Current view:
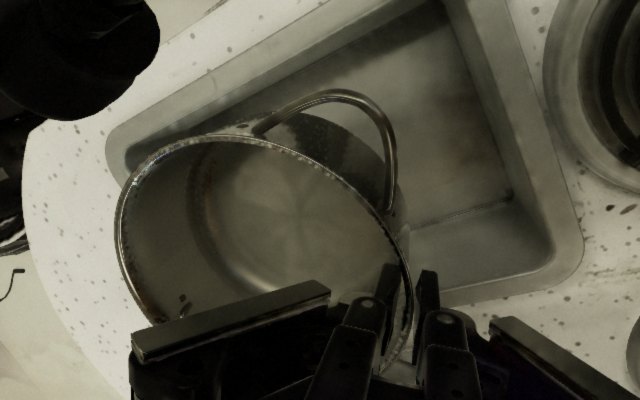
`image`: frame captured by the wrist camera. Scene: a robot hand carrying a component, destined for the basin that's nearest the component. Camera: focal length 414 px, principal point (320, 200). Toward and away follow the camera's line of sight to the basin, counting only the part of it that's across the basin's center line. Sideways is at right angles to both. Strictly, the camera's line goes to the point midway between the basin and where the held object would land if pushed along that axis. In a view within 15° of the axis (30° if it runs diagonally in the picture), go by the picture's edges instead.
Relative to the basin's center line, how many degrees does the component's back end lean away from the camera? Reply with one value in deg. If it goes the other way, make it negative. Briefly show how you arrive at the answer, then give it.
If it were straight, the component would be seen about 34° from end-on
It's seen about 35° from end-on
Its back end leans 35 - 34 = 1° further from the camera, so its leading end points nearer to the camera
Final answer: 1
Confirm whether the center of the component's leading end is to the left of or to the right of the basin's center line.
Left
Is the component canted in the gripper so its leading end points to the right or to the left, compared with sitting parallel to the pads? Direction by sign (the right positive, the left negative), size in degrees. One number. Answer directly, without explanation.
1
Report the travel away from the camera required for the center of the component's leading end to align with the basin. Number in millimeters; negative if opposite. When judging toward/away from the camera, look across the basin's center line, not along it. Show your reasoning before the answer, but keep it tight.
Leading end at (299, 215), basin at (314, 203)
Gap along the axis ≈ 27.4 mm
Pushed straight in, it lands at (314, 194)
Its miss has a component of 8.0 px nearer to the camera
Scale that way ≈ 1.45 px/mm
Offset = 8.0 / 1.45 = 5.5 mm
Final answer: 5.5
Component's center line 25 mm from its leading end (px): (283, 240)
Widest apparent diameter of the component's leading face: 195 px
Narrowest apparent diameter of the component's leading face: 161 px
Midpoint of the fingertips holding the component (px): (408, 286)
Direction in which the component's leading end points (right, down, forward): [0.27, -0.44, 0.85]
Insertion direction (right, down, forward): [0.27, -0.43, 0.86]
